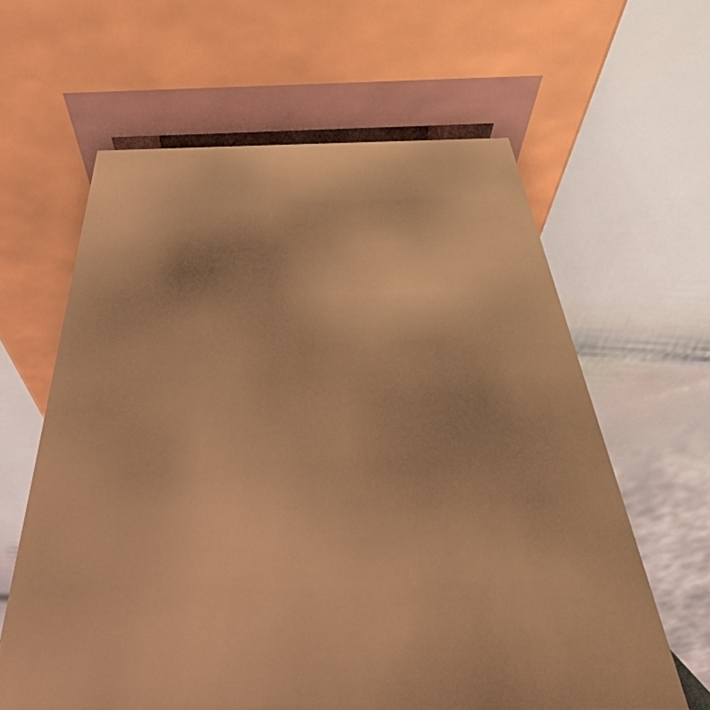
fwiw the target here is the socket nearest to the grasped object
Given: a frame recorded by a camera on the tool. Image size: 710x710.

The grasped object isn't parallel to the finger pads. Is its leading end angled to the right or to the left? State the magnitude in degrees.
0 degrees
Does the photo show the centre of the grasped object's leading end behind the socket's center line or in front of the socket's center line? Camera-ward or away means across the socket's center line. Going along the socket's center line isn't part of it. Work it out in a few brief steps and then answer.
Leading end at (302, 326), socket at (302, 309)
Gap along the axis ≈ 6.5 mm
Pushed straight in, it lands at (300, 295)
Its miss has a component of 14.9 px toward the viewer
Scale that way ≈ 3.48 px/mm
Offset = 14.9 / 3.48 = 4.3 mm
=> in front
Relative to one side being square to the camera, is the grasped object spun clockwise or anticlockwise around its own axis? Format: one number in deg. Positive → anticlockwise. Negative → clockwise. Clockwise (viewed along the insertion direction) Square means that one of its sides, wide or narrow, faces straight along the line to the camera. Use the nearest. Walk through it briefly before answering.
Across its leading end, its midline runs from (149, 331) to (455, 322)
Square to the camera, that would run from (150, 333) to (456, 320)
So it's rolled about 1° clockwise
=> -1
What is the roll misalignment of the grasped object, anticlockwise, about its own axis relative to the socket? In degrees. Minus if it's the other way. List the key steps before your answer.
Across its leading end, its midline runs from (149, 331) to (455, 322)
Matched to the socket, that would run from (149, 330) to (455, 322)
So it's rolled about 0°
=> 0
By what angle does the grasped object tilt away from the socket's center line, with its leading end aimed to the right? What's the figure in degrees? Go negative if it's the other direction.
1
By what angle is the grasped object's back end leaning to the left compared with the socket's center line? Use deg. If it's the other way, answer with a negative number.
1
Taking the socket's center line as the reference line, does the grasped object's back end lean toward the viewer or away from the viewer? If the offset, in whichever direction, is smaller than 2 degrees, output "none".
none
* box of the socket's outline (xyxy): [111, 123, 494, 424]
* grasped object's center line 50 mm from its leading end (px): (318, 673)
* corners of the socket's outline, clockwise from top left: (111, 137), (494, 123), (419, 416), (184, 424)
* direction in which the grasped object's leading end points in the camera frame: [-0.02, -0.77, 0.63]
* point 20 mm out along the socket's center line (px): (308, 413)
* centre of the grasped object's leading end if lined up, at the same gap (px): (304, 341)
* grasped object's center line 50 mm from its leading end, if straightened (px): (323, 671)
